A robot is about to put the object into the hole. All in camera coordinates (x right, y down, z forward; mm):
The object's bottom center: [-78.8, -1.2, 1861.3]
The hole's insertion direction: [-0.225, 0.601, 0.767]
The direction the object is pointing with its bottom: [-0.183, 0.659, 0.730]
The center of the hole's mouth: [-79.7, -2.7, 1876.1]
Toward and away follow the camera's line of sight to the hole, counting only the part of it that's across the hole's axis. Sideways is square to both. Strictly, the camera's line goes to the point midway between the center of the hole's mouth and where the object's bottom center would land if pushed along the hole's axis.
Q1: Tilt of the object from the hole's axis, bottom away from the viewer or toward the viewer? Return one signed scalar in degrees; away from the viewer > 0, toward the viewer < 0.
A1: -3
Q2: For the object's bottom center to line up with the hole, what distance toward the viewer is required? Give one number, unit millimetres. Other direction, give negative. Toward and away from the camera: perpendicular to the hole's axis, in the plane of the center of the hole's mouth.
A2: -10
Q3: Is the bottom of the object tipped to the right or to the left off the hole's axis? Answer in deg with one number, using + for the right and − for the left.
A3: 3
